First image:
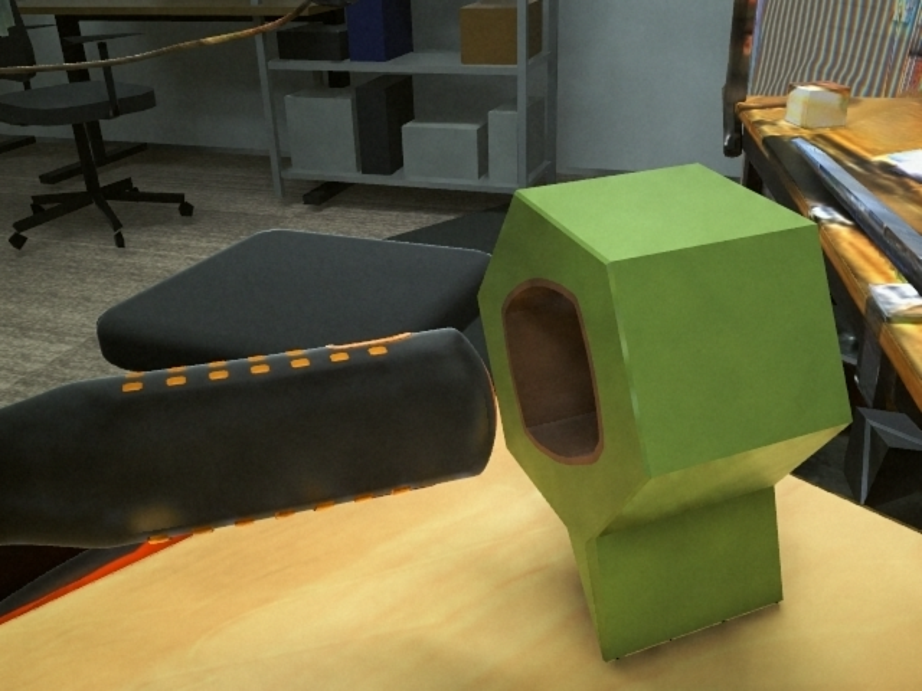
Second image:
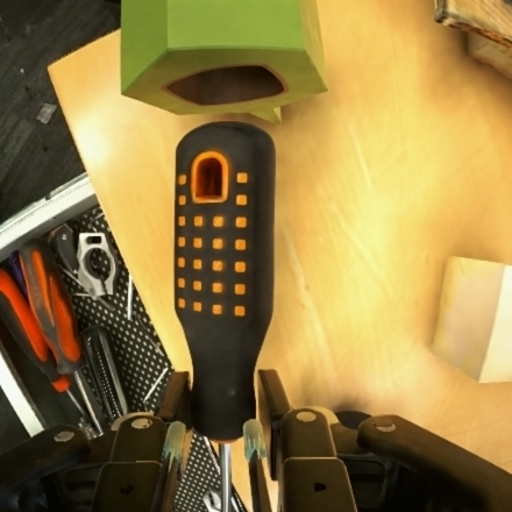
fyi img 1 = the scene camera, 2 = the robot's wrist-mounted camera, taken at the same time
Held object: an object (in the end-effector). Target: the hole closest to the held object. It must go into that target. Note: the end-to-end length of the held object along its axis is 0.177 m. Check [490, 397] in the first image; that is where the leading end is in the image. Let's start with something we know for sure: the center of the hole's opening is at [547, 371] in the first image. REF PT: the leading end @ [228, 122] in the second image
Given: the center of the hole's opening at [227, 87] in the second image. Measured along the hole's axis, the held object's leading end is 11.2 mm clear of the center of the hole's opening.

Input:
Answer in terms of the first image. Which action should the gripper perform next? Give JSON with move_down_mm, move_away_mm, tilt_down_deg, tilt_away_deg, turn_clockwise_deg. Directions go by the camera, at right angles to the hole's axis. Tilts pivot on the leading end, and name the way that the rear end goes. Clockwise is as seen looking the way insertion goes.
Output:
{"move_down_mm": -2.1, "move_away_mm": -1.6, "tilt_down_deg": 3, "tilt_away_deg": -3, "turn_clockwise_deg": 0}
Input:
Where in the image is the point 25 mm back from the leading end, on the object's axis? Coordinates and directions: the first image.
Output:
[351, 421]
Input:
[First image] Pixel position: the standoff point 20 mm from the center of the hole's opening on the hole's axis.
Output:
[444, 395]
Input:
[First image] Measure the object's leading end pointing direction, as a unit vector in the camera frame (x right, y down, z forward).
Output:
[0.95, -0.15, 0.28]
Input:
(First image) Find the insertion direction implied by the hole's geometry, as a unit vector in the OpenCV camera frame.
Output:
[0.93, -0.19, 0.33]
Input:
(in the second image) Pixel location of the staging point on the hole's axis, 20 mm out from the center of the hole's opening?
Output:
[230, 146]
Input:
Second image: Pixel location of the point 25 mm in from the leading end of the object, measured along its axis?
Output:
[227, 197]
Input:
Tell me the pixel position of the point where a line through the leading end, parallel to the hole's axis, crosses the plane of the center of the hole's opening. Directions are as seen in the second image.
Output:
[226, 90]
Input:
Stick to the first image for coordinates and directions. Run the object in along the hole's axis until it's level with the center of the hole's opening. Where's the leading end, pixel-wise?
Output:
[546, 384]
